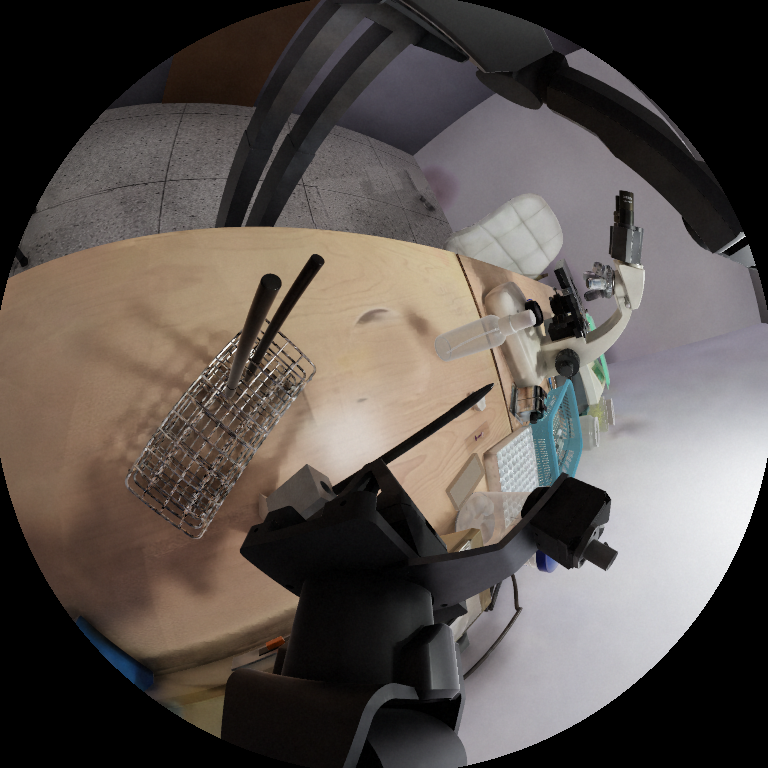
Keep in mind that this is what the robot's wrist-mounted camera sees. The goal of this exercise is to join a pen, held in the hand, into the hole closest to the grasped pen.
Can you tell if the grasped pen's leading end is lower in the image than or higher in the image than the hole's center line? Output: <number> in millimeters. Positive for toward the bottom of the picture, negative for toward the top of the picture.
6.4

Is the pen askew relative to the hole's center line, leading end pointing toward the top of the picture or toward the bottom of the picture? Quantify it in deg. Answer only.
Up, 8 deg
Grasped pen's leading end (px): (334, 491)
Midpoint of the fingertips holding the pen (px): (376, 467)
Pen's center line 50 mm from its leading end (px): (390, 456)
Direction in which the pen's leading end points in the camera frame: [-0.83, 0.55, -0.06]
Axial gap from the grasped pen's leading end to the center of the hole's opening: 1.0 mm
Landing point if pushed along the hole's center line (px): (333, 492)
